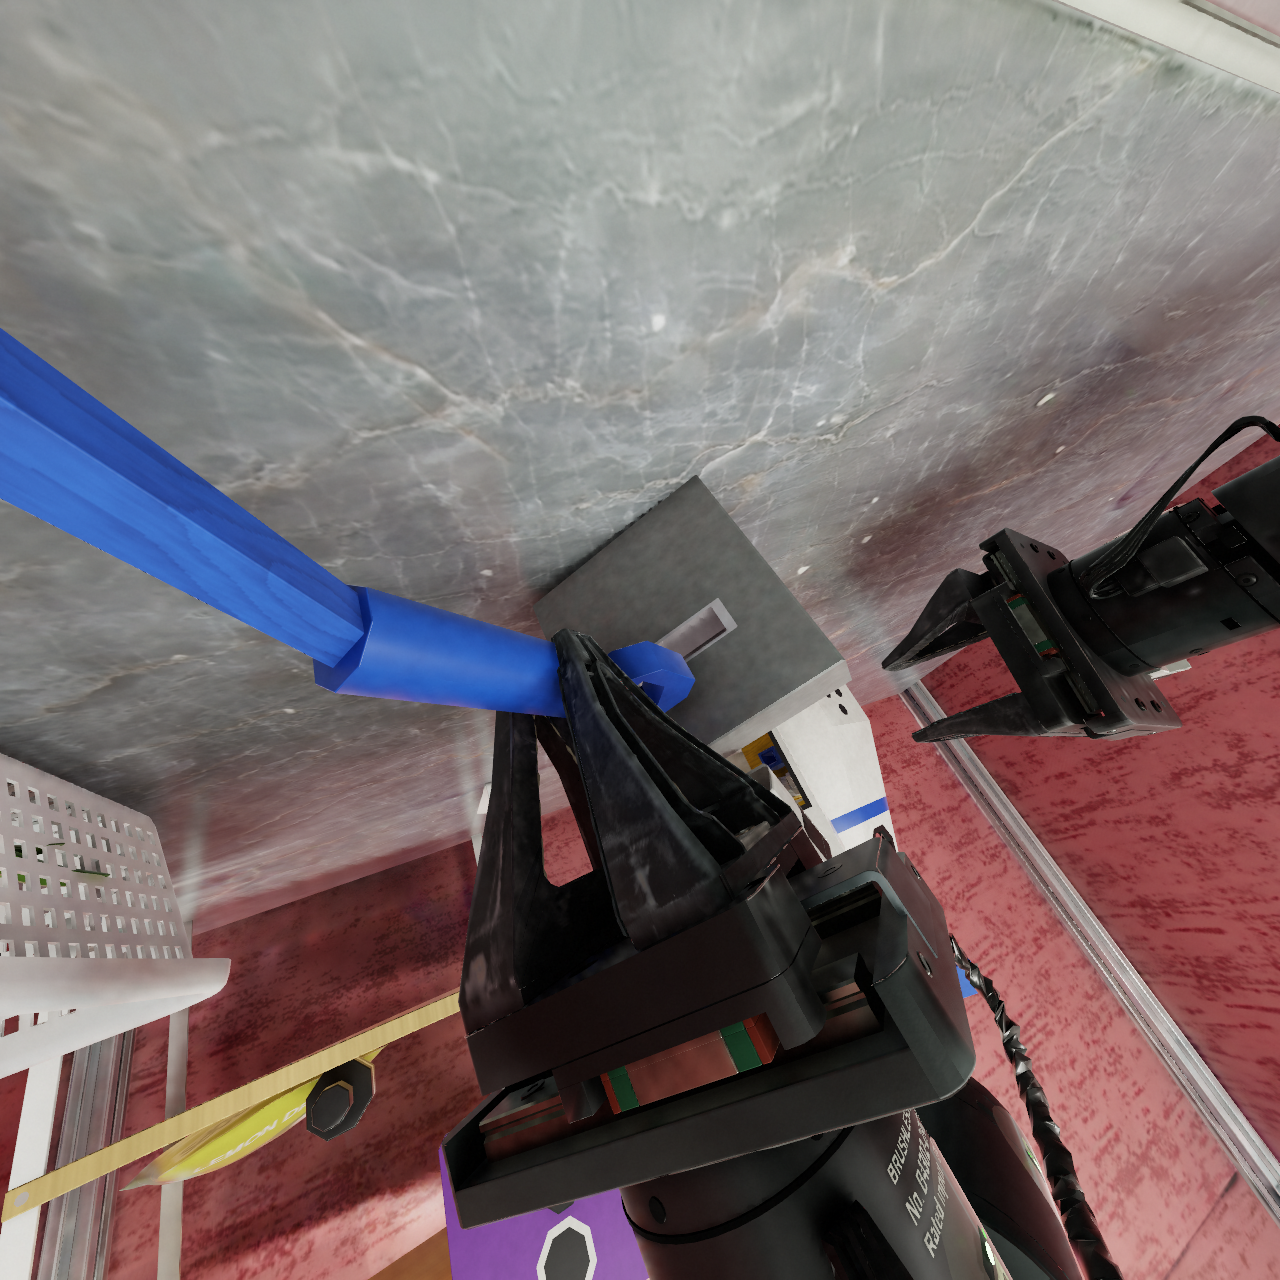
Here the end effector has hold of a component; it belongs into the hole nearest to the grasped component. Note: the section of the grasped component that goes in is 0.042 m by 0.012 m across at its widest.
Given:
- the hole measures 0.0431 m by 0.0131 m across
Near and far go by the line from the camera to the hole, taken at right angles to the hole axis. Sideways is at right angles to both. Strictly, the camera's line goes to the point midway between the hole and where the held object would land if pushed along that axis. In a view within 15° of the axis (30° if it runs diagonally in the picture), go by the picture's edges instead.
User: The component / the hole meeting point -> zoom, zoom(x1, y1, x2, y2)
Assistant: zoom(240, 320, 860, 940)
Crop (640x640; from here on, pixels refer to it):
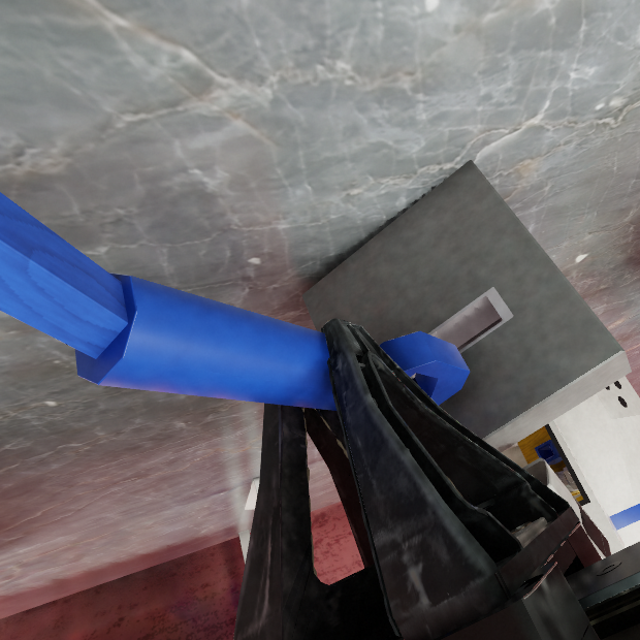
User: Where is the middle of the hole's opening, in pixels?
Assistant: (450,338)
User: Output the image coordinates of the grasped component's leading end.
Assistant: (430,392)
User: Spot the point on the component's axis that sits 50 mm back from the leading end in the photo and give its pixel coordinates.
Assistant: (346,375)
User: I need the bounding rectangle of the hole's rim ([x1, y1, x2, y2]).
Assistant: [401, 295, 502, 381]
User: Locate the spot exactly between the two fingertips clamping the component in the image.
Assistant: (315,350)
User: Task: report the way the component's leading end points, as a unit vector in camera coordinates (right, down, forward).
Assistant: [0.53, 0.21, 0.82]
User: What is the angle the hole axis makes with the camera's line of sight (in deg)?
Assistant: 28 deg
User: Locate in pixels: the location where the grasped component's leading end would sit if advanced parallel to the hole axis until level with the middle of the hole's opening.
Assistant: (436,395)
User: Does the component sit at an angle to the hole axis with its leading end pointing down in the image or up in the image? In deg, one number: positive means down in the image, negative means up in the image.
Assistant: -6
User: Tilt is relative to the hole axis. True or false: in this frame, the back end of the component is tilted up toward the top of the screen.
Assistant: False
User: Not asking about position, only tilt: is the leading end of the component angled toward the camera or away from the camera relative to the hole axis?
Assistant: toward
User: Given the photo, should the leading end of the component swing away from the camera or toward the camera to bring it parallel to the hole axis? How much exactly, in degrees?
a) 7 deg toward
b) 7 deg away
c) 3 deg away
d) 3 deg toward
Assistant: c
